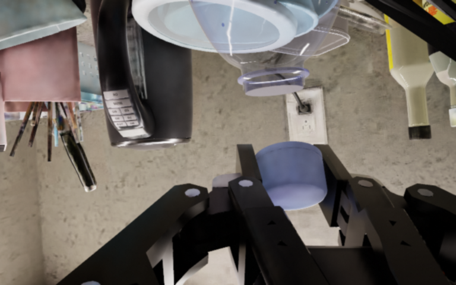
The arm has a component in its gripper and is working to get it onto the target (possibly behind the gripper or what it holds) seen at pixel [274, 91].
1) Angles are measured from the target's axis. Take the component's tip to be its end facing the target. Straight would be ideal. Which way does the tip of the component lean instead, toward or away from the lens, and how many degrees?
Away from the lens, 30°
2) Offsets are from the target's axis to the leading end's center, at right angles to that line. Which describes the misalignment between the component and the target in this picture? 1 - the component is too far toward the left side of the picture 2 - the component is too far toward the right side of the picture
2
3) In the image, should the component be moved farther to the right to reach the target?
No
